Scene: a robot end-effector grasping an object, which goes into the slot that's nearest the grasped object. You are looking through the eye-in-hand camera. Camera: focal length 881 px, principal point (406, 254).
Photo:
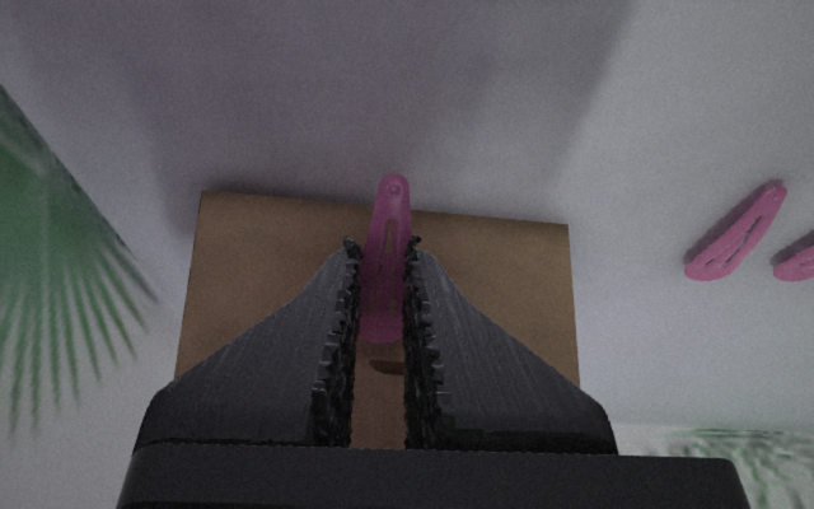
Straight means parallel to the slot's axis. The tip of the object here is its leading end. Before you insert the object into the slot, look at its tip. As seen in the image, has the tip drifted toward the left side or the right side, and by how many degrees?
The right side, 10 degrees

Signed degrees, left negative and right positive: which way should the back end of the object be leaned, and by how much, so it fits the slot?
+10°

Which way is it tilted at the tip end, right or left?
right

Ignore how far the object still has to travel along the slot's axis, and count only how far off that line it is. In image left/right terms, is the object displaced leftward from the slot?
Yes

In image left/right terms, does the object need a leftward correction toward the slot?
No

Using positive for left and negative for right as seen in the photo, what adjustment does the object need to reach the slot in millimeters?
-6 mm

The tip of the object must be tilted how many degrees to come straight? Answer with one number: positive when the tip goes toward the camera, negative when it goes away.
-18°

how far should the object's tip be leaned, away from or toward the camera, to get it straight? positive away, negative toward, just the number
+18°

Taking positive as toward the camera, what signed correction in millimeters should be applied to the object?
+1 mm

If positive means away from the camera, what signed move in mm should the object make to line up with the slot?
-1 mm
